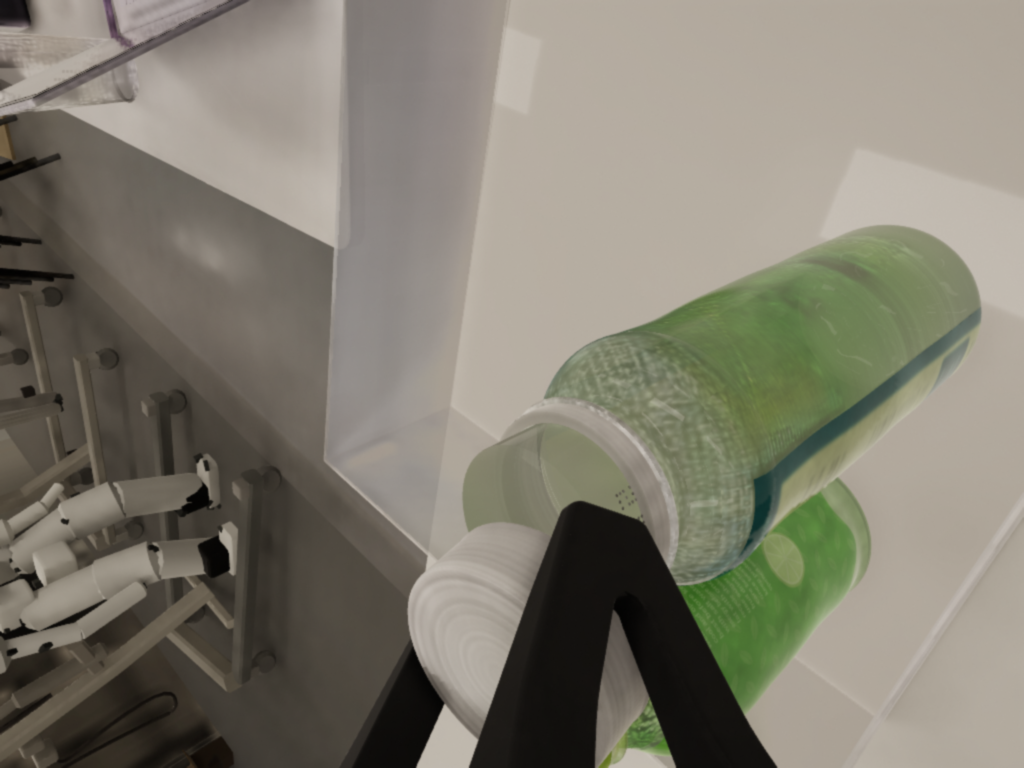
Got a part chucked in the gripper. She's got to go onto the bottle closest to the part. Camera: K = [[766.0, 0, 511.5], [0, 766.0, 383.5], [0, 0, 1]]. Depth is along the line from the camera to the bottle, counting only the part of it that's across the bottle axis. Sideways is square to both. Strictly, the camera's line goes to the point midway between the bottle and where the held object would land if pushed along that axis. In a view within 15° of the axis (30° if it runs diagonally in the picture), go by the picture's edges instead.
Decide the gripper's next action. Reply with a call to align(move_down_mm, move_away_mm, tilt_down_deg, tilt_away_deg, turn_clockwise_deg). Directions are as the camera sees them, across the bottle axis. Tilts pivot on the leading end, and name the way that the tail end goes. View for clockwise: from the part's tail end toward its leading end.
align(-14.3, 0.4, -7, 1, 0)
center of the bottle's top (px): (528, 535)
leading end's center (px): (544, 627)
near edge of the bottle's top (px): (579, 494)
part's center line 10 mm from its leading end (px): (507, 665)
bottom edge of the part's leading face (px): (623, 726)
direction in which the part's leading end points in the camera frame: [0.61, -0.38, 0.70]
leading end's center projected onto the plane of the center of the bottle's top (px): (575, 603)
